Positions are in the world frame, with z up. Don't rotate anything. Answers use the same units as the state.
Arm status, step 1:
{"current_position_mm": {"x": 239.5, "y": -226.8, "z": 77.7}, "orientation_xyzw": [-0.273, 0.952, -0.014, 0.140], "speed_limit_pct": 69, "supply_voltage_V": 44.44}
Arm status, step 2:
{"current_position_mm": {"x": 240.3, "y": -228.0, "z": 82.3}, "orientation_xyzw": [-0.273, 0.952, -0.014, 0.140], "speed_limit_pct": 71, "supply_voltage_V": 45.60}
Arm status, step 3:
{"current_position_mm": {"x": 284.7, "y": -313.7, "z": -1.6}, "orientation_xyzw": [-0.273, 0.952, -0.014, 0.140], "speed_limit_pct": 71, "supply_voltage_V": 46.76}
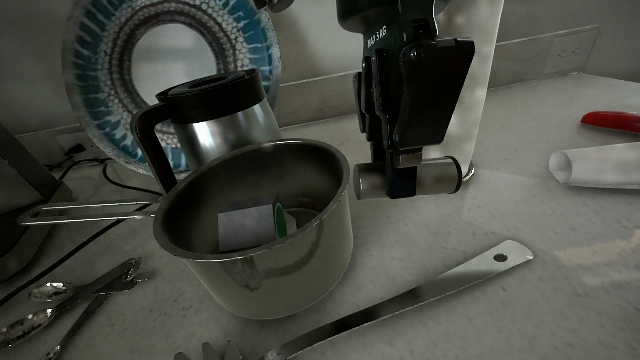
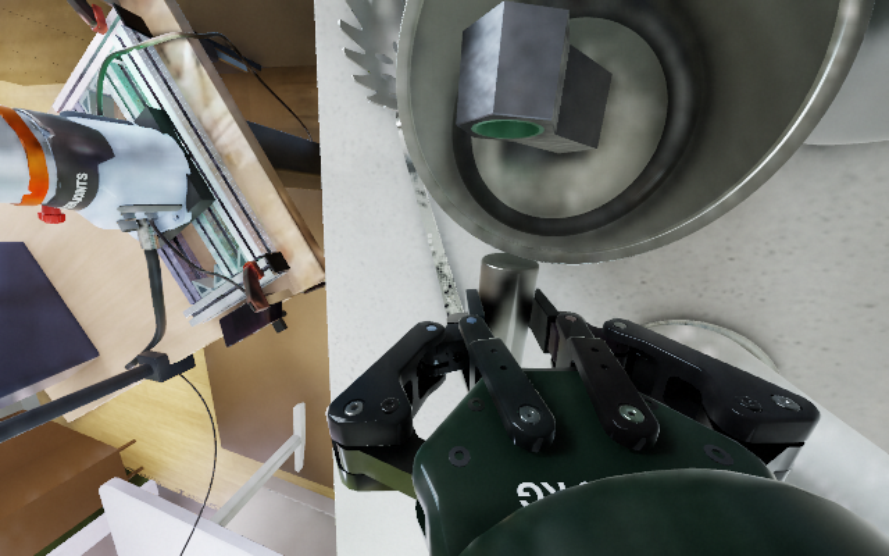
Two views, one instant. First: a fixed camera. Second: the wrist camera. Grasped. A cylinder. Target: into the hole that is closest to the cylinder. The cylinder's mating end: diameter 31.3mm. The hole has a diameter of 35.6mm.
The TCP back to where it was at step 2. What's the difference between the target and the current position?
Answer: {"x": -44.4, "y": 85.7, "z": 83.9}
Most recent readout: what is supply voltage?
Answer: 46.76 V
